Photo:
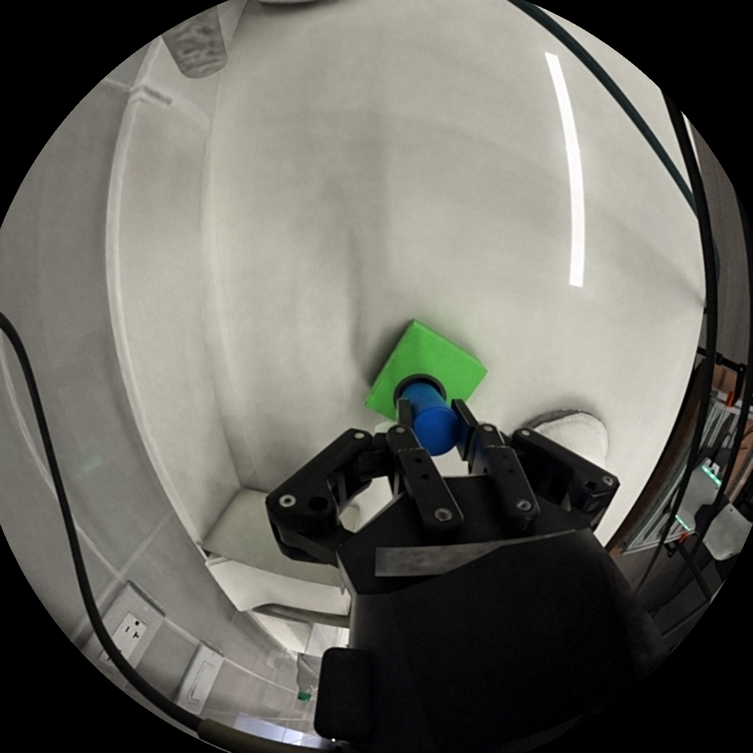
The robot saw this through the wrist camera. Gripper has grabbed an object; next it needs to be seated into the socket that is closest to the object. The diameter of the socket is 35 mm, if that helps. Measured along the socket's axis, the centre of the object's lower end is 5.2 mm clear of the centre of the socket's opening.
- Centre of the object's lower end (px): (419, 401)
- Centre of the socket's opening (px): (419, 398)
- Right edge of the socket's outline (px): (442, 397)
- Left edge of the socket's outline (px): (397, 400)
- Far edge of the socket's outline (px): (420, 418)
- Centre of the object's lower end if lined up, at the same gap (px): (420, 401)

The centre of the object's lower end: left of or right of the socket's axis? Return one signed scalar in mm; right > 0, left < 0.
0

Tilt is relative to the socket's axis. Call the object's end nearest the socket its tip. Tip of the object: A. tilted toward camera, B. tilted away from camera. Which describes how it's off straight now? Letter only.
B

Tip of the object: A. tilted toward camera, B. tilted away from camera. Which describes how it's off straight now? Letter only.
B

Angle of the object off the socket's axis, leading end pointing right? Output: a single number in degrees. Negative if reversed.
-7.6
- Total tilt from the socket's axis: 11.6°
